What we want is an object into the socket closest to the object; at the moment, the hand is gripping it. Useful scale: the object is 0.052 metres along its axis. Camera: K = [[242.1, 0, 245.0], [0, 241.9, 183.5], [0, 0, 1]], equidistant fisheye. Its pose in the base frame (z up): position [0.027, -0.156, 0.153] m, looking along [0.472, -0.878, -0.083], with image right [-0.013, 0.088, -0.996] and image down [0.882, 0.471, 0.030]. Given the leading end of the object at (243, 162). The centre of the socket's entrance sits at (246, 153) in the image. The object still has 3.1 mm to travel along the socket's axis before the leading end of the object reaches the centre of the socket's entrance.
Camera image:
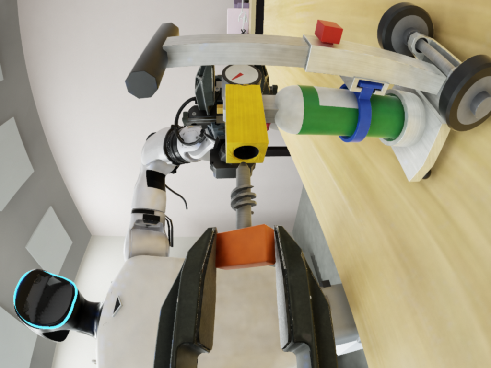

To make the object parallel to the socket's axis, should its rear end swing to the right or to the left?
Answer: right

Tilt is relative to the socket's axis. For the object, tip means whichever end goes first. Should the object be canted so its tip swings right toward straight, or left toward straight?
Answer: Left

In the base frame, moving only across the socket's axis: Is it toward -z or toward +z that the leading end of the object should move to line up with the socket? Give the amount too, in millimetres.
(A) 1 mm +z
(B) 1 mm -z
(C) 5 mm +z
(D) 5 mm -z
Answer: B

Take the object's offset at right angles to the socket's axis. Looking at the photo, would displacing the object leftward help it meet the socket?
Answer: No

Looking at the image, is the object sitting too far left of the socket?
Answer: Yes

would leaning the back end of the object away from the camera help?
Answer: yes

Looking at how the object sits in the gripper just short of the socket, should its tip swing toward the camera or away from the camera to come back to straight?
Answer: Its tip should swing 3.9° toward the camera.

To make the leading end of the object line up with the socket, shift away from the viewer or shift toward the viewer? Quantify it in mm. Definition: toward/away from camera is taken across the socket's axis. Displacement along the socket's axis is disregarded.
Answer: 4 mm toward

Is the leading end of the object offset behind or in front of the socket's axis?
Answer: behind

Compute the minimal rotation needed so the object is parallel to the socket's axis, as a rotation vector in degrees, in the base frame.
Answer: [-3, 2, -4]

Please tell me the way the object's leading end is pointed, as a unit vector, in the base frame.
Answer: [-0.54, -0.84, -0.06]
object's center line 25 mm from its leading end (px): (243, 208)
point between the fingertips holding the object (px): (245, 228)
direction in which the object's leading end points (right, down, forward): [-0.01, -0.87, 0.49]
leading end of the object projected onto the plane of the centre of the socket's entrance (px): (242, 157)
